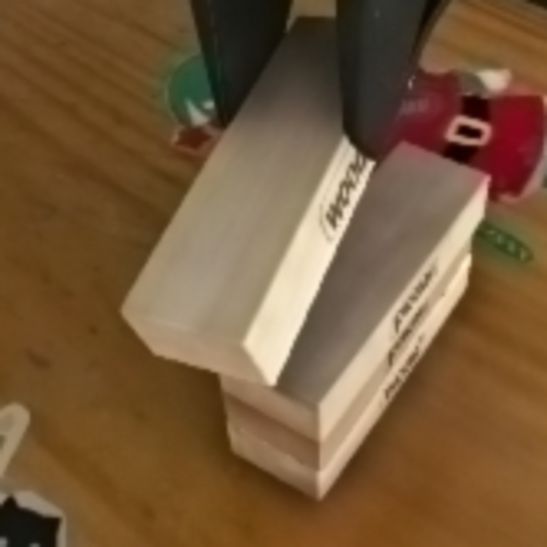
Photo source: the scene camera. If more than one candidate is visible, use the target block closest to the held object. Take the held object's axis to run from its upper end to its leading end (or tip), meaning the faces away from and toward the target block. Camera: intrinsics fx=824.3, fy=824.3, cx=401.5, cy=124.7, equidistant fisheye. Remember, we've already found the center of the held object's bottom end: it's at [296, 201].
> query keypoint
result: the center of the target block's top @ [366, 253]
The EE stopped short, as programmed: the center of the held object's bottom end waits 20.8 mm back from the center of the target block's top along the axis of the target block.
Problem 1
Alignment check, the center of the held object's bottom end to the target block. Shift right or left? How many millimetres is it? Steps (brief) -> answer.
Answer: Leading end at [296, 201], target block at [366, 253]
Gap along the axis ≈ 20.8 mm
Pushed straight on, it lands at [299, 274]
Its miss has a component of 67.4 px left
Scale that way ≈ 4.78 px/mm
Offset = 67.4 / 4.78 = 14.1 mm
So: 14.1 mm right
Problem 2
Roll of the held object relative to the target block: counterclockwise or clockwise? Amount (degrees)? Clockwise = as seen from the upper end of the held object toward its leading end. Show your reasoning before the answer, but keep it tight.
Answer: Across its leading end, its midline runs from [241, 193] to [355, 210]
Matched to the target block, that would run from [246, 185] to [350, 219]
So it's rolled about 10° counterclockwise
So: 10 deg counterclockwise
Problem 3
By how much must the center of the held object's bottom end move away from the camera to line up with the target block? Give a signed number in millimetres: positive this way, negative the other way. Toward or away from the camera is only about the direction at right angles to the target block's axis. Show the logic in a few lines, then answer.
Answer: Leading end at [296, 201], target block at [366, 253]
Gap along the axis ≈ 20.8 mm
Pushed straight on, it lands at [299, 274]
Its miss has a component of 21.3 px towards the camera
Scale that way ≈ 3.54 px/mm
Offset = 21.3 / 3.54 = 6.0 mm
So: 6.0
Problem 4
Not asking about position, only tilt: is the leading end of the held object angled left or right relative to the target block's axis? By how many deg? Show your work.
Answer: Leading end at [296, 201]
10 mm back along its center line: [280, 166]
If it were straight, that would be at [294, 161]
The difference has a component of 13.9 px left
At about 5.51 px/mm, that's 13.9 / 5.51 = 2.5 mm
Its upper end leans asin(2.5 / 10) = 14° that way, so its leading end points right
So: 14 deg right
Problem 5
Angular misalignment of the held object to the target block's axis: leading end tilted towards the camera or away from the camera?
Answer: away
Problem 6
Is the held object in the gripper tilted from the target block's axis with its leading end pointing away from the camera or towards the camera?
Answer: away
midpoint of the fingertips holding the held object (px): [302, 143]
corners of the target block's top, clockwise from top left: [400, 137], [493, 173], [320, 410], [209, 348]
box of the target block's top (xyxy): [209, 137, 493, 410]
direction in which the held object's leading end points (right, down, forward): [0.19, 0.70, 0.69]
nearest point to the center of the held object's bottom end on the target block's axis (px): [369, 180]
